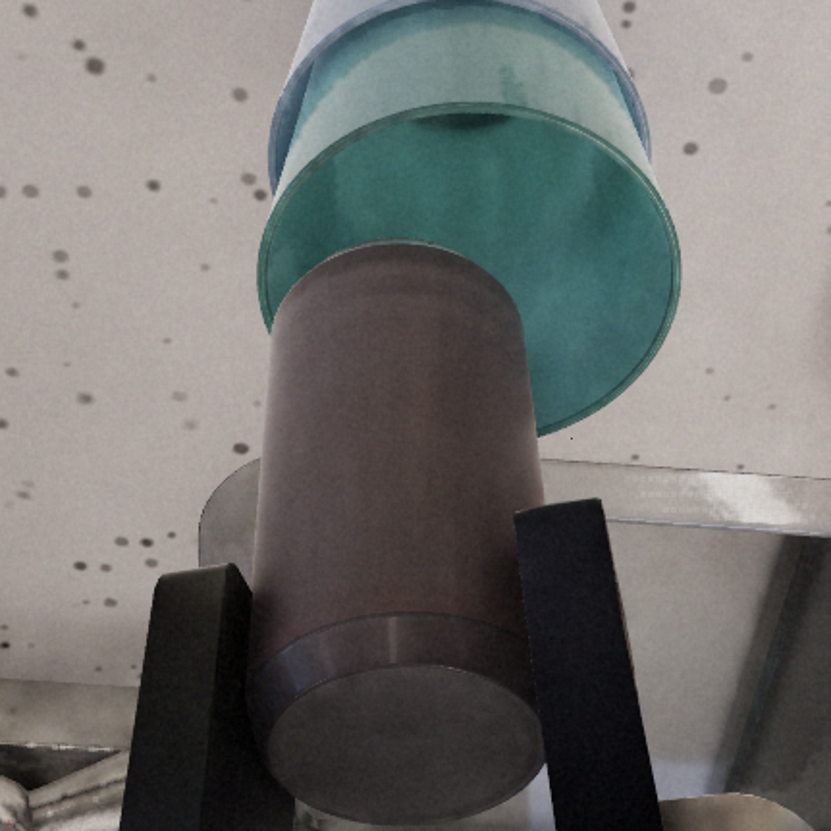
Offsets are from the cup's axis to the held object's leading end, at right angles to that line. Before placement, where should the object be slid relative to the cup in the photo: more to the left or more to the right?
It should be slid more to the right.

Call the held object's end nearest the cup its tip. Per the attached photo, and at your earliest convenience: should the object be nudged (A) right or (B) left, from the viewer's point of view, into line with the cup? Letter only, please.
A

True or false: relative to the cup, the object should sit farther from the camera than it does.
False

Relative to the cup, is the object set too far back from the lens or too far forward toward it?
Too far back from the lens, 1.9 mm.

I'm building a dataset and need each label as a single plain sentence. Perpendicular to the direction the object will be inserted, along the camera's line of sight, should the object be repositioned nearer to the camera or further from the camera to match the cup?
It should be repositioned nearer to the camera.

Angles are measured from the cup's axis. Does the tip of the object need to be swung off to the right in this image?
Yes.

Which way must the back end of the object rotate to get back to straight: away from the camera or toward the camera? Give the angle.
Toward the camera, 4°

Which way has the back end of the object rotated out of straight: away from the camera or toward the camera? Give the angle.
Away from the camera, 4°

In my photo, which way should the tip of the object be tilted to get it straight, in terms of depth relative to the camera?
Away from the camera
